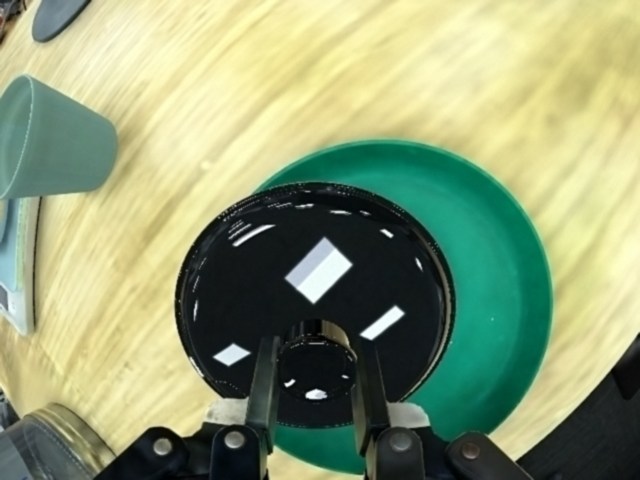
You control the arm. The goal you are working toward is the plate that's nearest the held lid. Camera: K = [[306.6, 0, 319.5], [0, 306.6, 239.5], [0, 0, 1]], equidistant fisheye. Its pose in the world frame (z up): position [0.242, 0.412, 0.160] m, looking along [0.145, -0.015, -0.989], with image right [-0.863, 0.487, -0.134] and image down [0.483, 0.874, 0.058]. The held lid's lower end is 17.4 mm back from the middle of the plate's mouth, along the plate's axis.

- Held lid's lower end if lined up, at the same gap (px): (386, 354)
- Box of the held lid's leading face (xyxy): [176, 182, 454, 425]

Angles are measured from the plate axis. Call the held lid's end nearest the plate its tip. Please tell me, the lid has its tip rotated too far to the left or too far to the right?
Too far to the left.

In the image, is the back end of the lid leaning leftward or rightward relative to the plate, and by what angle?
Rightward, 9°

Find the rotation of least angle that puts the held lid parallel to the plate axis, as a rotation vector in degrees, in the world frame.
[14, 1, 0]

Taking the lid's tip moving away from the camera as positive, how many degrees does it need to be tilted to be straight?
11°

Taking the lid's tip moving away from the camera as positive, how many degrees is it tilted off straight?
-11°
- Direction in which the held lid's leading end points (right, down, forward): [-0.01, -0.26, 0.96]
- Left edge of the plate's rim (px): (204, 317)
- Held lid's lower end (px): (315, 331)

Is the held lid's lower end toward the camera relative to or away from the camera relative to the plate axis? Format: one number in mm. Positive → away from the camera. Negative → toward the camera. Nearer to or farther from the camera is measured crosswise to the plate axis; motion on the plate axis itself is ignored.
-7.7

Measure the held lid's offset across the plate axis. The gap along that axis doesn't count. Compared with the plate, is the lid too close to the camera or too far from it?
Too close
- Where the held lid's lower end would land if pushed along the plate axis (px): (320, 319)

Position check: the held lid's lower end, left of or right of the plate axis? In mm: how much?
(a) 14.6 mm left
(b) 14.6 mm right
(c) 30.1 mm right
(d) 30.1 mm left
d

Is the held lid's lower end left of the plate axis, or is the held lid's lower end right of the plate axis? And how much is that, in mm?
30.1 mm left
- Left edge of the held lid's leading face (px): (177, 322)
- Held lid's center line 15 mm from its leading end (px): (315, 353)

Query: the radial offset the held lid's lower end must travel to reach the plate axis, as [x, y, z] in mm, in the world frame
[-21.1, 22.9, 0.0]
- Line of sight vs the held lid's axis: 32 degrees
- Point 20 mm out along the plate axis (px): (386, 357)
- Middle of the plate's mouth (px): (383, 339)
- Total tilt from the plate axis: 15 degrees
